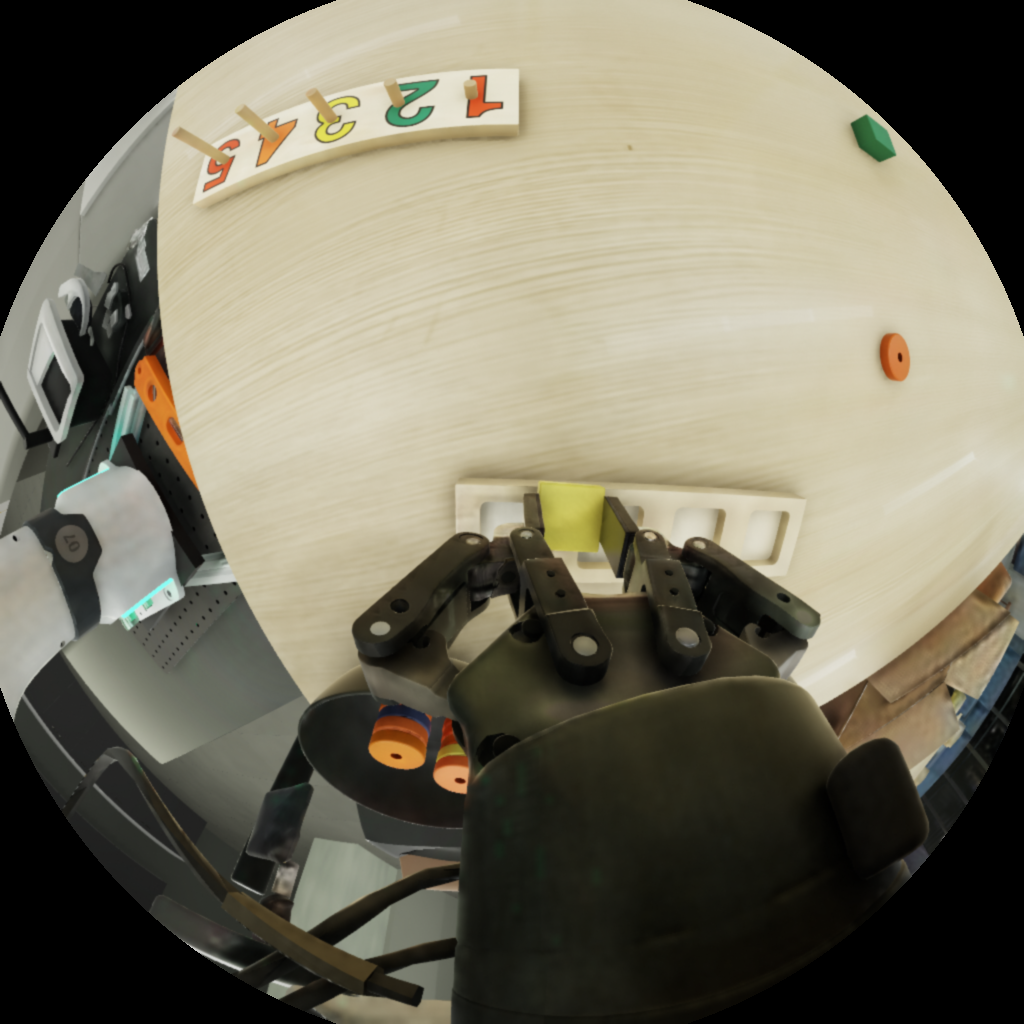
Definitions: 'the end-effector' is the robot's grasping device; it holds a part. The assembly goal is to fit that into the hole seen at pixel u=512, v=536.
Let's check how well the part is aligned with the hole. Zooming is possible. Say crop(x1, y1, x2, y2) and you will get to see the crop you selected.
crop(460, 340, 730, 610)
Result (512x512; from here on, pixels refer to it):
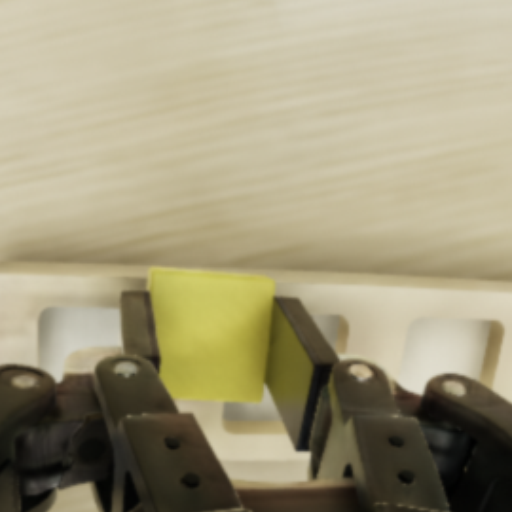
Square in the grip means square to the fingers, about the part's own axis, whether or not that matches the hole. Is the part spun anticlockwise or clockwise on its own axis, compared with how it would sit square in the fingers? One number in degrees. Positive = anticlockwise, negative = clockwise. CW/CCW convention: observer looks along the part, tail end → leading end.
-2
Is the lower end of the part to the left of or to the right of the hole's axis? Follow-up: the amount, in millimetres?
28.4 mm right
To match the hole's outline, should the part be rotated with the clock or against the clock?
against
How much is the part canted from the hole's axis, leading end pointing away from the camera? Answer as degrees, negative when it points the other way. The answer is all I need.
+9
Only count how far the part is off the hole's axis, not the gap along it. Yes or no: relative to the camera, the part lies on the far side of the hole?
No
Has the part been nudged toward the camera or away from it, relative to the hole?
Toward it
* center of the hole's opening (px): (99, 372)
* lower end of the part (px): (202, 331)
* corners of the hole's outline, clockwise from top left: (37, 305), (166, 310), (157, 433), (37, 430)
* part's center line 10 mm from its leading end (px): (209, 338)
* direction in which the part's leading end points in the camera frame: [-0.02, -0.17, 0.98]
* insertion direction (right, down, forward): [0.00, -0.32, 0.95]
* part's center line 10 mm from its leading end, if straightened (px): (207, 344)
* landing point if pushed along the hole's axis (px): (198, 322)
